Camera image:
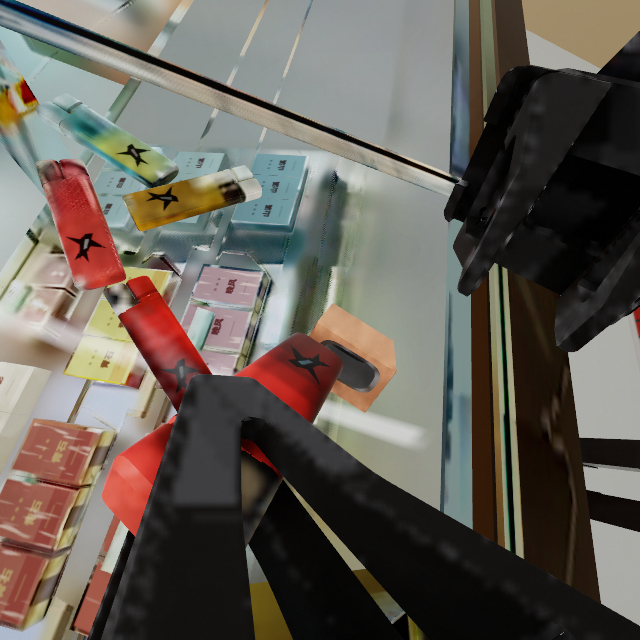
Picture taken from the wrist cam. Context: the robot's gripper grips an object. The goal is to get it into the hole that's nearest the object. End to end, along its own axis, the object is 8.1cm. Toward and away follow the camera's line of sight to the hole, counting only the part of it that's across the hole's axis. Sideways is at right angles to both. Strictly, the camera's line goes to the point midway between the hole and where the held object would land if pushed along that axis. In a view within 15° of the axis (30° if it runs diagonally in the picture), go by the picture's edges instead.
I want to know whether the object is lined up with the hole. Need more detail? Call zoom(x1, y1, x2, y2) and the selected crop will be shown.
zoom(220, 270, 410, 460)
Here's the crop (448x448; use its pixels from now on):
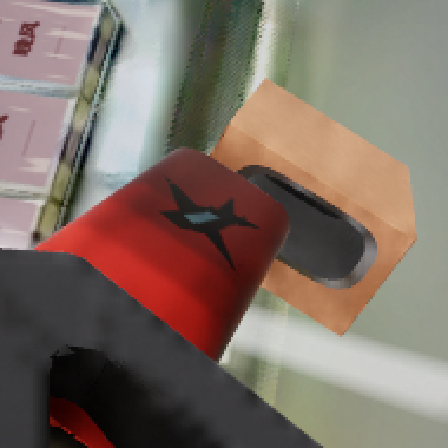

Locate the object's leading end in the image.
(227, 197)

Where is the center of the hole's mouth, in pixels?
(296, 227)

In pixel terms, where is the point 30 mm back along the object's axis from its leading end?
(162, 269)

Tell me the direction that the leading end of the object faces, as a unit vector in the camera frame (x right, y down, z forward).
[0.26, -0.20, 0.94]

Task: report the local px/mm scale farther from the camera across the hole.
4.9

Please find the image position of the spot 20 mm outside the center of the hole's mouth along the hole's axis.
(282, 277)

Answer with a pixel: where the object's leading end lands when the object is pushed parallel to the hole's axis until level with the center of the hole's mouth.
(244, 168)

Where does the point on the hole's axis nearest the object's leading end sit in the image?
(286, 262)

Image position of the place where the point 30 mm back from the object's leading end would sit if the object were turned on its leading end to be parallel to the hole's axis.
(177, 282)

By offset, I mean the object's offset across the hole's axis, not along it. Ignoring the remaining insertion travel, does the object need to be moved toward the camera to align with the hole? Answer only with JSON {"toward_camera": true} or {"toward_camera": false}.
{"toward_camera": false}

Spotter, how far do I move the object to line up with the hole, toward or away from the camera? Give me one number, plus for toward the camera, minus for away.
-7 mm

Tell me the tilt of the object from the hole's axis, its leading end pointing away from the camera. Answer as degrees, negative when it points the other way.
1

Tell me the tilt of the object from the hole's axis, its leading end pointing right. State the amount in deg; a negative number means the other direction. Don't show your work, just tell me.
5
